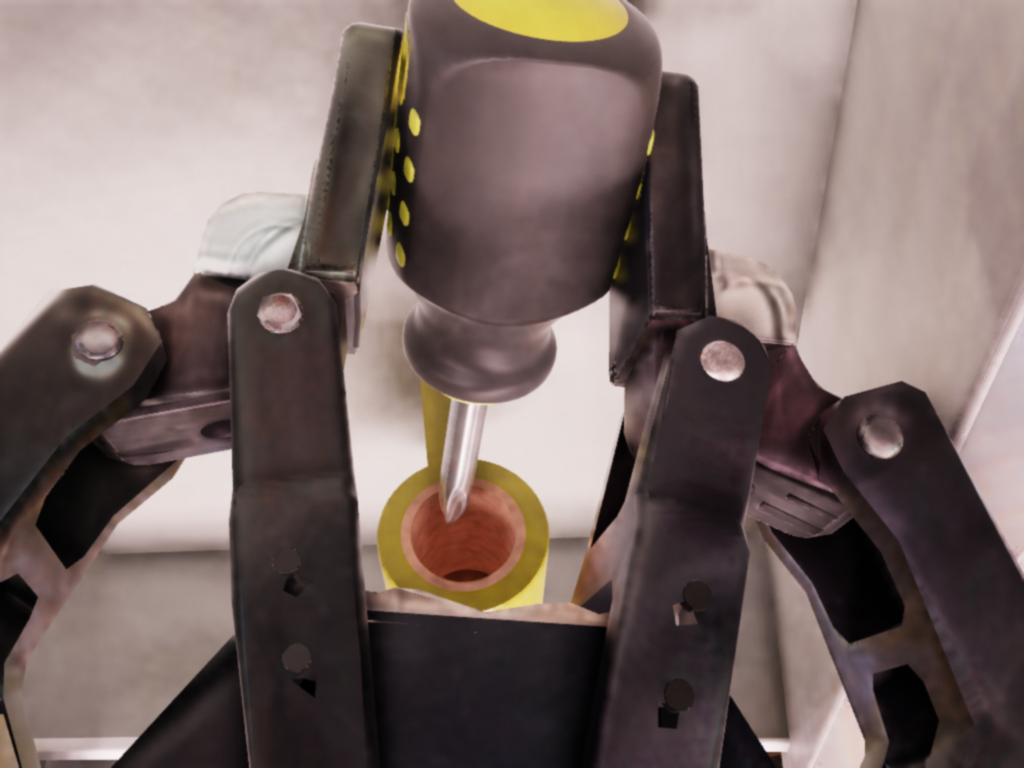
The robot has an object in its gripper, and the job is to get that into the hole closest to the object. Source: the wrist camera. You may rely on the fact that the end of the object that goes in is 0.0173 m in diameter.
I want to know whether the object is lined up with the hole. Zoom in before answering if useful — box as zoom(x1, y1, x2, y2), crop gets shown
zoom(220, 240, 620, 640)
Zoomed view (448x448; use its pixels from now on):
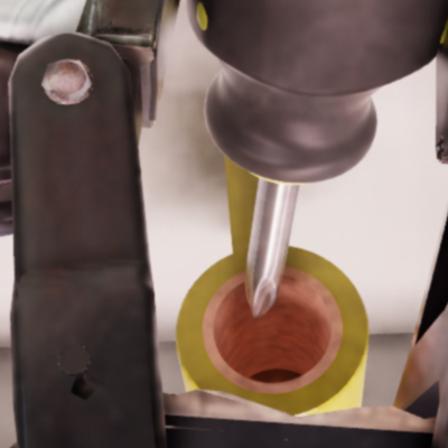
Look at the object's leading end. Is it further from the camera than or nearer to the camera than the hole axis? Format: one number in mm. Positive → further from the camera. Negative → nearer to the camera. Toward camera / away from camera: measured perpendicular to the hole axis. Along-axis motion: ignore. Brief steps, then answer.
Leading end at (256, 314), hole at (272, 327)
Gap along the axis ≈ 0.5 mm
Pushed straight in, it lands at (257, 316)
Its miss has a component of 12.4 px further from the camera
Scale that way ≈ 5.45 px/mm
Offset = 12.4 / 5.45 = 2.3 mm
Answer: 2.3
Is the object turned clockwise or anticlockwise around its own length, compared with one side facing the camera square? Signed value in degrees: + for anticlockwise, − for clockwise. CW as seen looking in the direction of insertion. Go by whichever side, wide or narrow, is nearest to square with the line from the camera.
23
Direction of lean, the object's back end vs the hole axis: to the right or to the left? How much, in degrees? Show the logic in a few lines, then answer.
Leading end at (256, 314)
50 mm back along its center line: (297, 83)
If it were straight, that would be at (244, 142)
The difference has a component of 57.5 px to the right
At about 7.51 px/mm, that's 57.5 / 7.51 = 7.7 mm
Its back end leans asin(7.7 / 50) = 9° that way, so its leading end points to the left
Answer: right, 9 degrees
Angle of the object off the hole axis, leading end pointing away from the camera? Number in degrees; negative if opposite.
-12
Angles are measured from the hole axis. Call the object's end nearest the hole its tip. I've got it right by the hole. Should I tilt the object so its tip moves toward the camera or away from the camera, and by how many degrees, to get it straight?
Tip away from the camera, 12°
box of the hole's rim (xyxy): [213, 275, 331, 382]
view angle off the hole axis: 26 degrees
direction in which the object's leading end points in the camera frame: [-0.15, 0.72, 0.67]
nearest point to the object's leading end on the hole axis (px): (272, 326)
